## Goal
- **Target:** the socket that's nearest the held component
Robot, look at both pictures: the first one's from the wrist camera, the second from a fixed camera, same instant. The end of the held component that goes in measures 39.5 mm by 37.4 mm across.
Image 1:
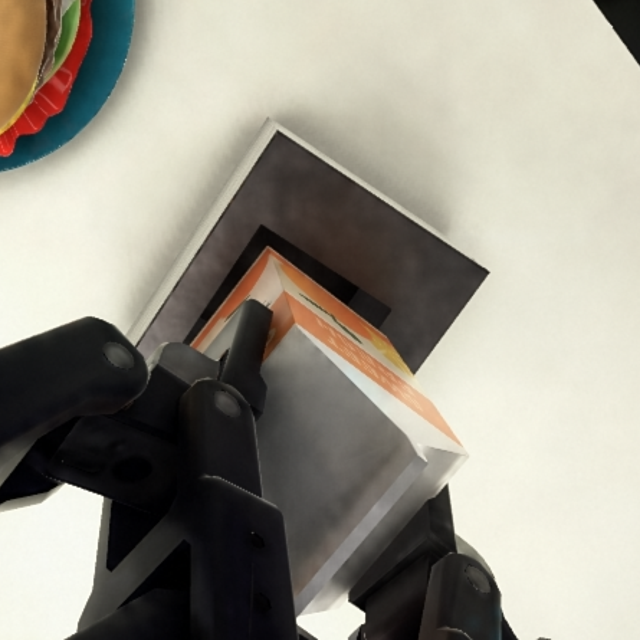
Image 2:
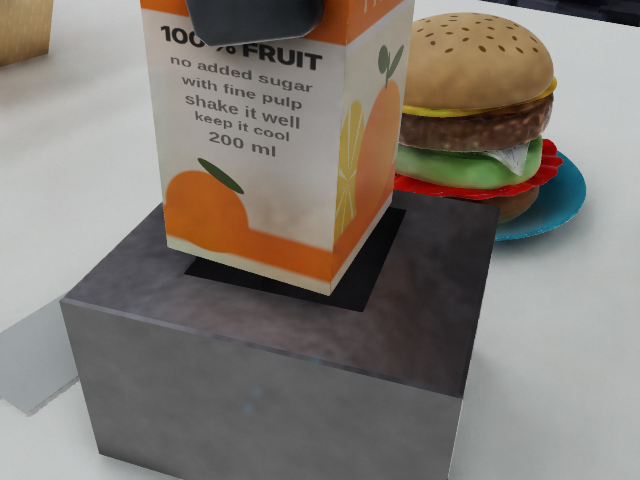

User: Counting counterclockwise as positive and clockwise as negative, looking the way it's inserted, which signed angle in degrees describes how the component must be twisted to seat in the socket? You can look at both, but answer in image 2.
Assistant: 5°
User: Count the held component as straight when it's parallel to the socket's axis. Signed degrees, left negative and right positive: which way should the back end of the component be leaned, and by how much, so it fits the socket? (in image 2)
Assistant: -2°
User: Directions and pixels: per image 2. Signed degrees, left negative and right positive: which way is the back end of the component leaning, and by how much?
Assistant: +2°
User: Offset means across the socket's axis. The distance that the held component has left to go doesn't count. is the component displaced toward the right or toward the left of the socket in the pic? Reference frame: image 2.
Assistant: toward the left
